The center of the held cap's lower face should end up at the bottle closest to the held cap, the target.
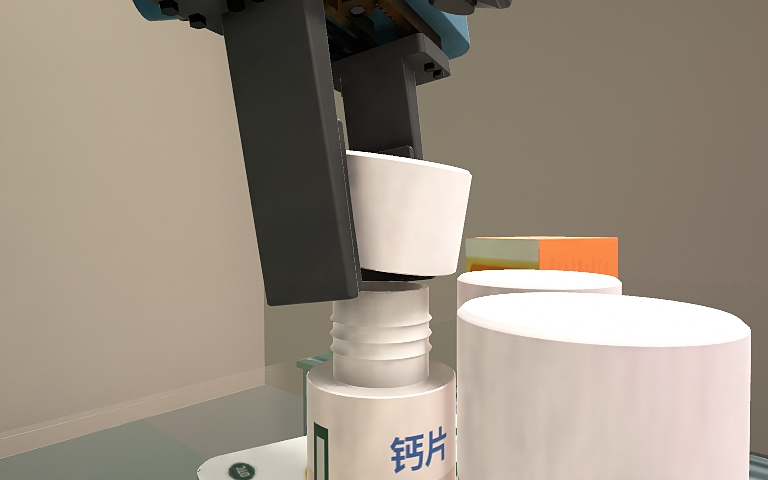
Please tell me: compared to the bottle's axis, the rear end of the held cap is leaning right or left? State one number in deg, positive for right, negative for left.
+9
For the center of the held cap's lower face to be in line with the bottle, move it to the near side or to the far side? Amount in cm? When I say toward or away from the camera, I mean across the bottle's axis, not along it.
Can't tell exactly from this view: somewhere between 0.70 cm to the near side and 0.30 cm to the far side. I'd look again from closer, or from another side.
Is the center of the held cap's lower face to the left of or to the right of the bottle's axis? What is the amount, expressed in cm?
0.04 cm right
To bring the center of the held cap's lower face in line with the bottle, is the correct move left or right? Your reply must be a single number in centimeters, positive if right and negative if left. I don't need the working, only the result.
-0.04
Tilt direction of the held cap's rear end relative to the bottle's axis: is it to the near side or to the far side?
near side
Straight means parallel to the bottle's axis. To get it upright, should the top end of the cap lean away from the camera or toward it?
away
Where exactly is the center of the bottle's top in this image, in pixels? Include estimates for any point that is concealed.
[380, 285]
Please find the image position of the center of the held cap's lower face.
[381, 259]
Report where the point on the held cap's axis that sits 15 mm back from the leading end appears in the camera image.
[390, 204]
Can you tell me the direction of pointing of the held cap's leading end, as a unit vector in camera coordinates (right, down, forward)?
[-0.15, 0.98, 0.10]
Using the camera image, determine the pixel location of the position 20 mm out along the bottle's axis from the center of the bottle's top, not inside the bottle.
[380, 212]
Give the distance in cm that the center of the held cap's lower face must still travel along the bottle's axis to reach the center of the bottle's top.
0.72 cm
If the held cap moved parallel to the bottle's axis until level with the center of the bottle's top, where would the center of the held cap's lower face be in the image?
[382, 285]
